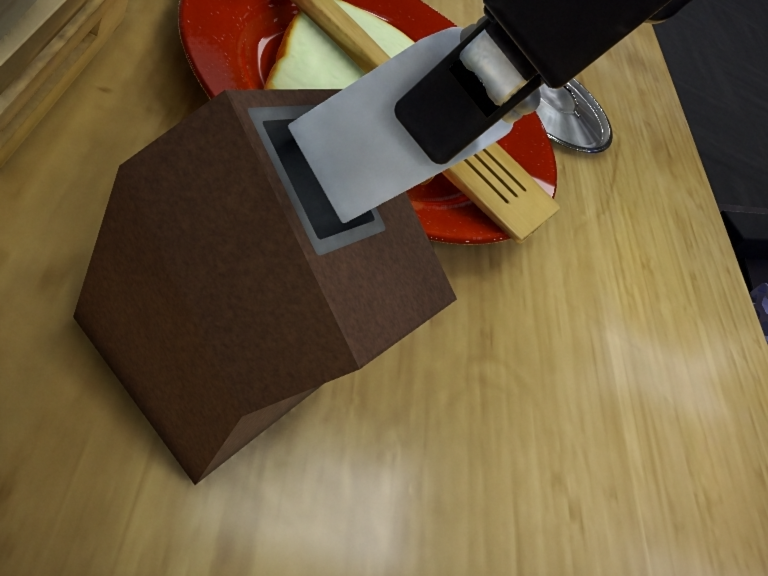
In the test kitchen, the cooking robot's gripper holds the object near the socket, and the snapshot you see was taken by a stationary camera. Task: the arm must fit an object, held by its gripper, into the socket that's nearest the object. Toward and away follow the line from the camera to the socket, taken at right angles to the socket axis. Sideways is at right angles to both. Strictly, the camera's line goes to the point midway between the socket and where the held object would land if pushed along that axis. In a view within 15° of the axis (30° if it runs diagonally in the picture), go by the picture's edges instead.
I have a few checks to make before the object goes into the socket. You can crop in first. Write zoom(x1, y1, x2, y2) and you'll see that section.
zoom(210, 30, 430, 250)
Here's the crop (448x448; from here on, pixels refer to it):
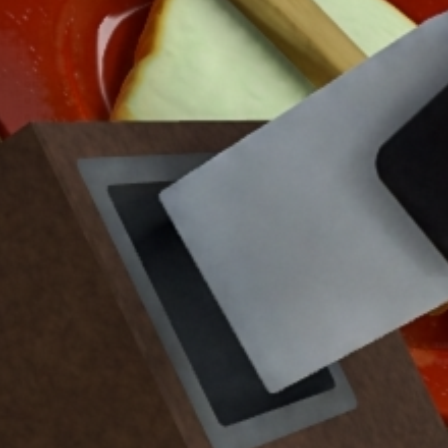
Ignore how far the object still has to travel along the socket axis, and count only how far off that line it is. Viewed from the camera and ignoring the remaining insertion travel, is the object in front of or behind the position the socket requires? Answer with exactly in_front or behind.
behind
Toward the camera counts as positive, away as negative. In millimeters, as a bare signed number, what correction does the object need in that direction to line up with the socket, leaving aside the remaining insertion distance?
8.0
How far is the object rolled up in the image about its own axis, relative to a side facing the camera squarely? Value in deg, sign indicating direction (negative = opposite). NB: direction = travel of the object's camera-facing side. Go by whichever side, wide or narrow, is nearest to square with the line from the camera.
2.1
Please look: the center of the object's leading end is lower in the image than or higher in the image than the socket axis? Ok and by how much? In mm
0.3 mm higher
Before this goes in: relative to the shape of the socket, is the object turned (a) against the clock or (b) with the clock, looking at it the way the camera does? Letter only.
a
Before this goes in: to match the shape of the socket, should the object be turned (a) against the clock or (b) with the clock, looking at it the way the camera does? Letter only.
b
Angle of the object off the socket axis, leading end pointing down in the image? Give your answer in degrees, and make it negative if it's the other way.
0.0
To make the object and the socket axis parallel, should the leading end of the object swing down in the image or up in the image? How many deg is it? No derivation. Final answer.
0.0 deg
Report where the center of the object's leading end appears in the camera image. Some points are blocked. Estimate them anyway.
(259, 274)
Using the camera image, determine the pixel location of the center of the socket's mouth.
(229, 293)
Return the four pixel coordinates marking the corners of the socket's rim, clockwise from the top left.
(104, 185), (236, 175), (337, 387), (221, 428)
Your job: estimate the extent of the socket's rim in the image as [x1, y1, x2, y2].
[104, 175, 337, 428]
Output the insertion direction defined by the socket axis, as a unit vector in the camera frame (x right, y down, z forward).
[-0.79, 0.36, 0.49]
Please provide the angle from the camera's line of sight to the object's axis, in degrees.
62.3
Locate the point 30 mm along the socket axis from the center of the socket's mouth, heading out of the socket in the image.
(382, 204)
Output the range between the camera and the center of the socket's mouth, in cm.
24.2 cm
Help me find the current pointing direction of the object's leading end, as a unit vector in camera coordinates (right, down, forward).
[-0.79, 0.37, 0.48]
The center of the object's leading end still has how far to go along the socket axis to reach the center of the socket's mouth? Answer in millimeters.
2.0 mm
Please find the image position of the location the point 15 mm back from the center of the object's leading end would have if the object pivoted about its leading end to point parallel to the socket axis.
(332, 231)
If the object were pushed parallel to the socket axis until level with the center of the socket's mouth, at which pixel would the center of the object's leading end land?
(249, 279)
